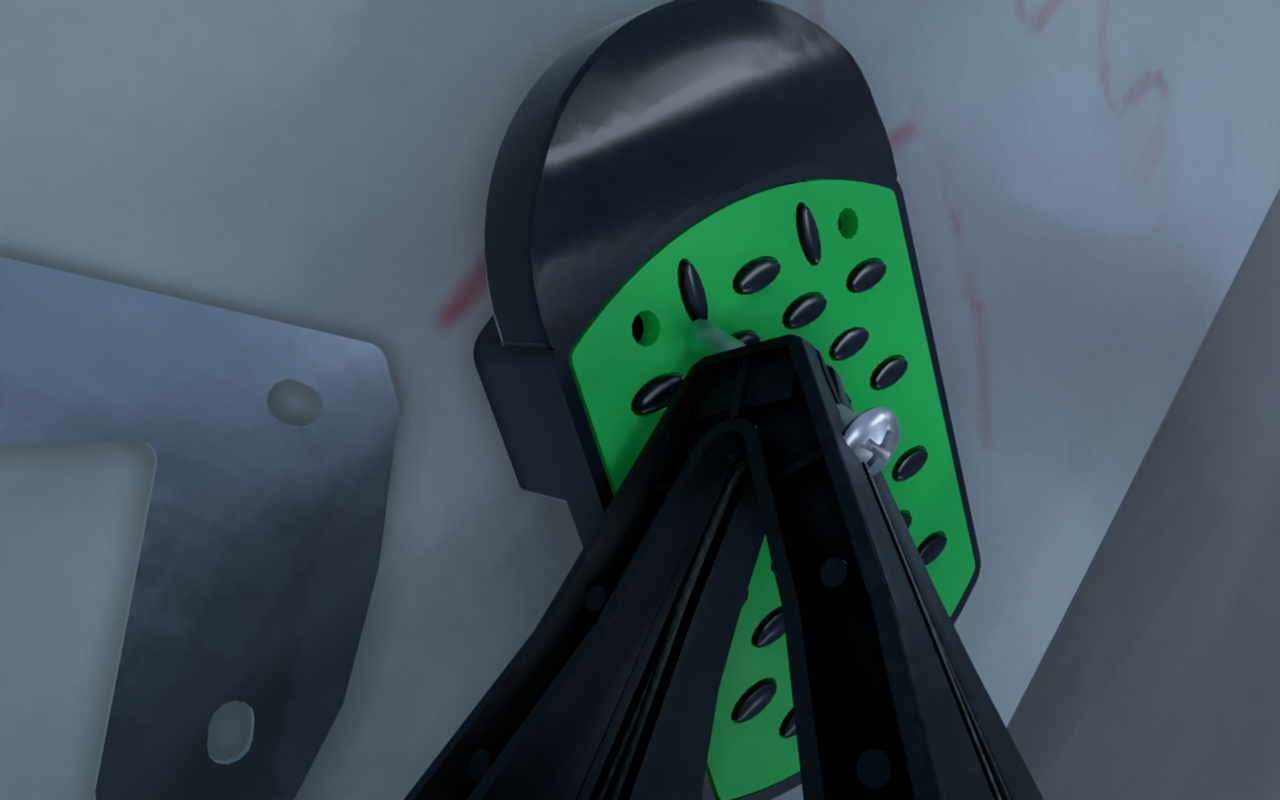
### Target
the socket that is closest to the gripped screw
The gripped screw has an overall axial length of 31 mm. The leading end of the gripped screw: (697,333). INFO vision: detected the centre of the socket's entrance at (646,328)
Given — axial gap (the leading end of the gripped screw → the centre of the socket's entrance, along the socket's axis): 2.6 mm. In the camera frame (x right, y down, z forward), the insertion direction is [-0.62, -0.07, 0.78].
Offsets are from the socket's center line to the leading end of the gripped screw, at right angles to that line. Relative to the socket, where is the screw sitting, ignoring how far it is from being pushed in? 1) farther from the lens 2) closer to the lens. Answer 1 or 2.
1
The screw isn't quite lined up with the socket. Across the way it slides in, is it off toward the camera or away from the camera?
away
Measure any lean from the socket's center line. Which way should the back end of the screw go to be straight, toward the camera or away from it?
Away from the camera, by 3°.
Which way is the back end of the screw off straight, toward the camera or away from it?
Toward the camera, by 3°.
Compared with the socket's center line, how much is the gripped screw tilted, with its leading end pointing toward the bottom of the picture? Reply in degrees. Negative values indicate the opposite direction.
-20
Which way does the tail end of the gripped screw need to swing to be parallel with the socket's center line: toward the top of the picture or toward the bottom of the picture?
Up
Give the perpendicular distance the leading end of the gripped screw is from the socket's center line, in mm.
5.8
